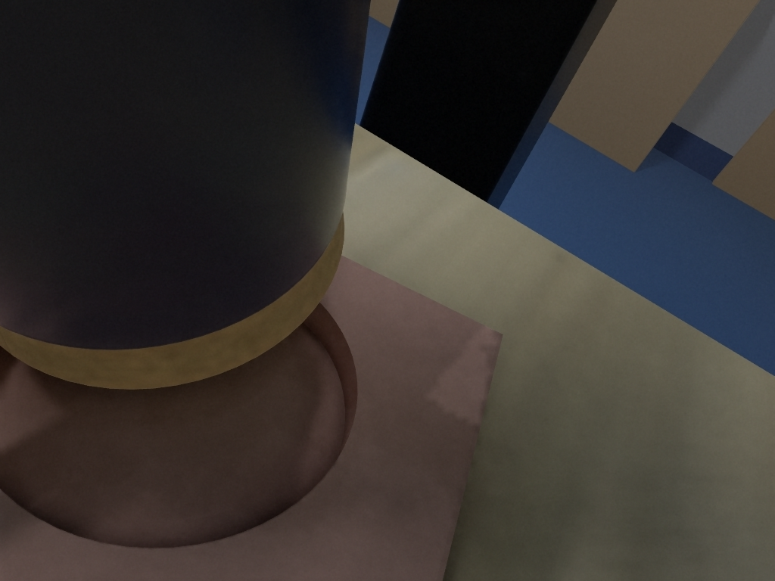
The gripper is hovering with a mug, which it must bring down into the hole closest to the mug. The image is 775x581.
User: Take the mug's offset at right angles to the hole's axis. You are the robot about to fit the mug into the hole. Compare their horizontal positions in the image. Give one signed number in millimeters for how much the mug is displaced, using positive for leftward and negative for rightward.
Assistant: +6 mm
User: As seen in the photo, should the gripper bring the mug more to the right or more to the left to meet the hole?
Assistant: It should bring it more to the right.
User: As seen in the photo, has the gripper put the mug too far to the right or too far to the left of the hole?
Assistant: It has put it too far to the left.
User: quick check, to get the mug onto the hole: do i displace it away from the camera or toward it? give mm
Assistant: toward the camera, 22 mm
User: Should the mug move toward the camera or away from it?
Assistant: toward
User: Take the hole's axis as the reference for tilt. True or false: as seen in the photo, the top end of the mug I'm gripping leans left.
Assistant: True
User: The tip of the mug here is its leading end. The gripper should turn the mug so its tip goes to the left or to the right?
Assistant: So the tip goes to the left.
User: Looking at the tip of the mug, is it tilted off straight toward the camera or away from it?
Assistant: Away
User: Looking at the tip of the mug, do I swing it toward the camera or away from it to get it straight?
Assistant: Toward
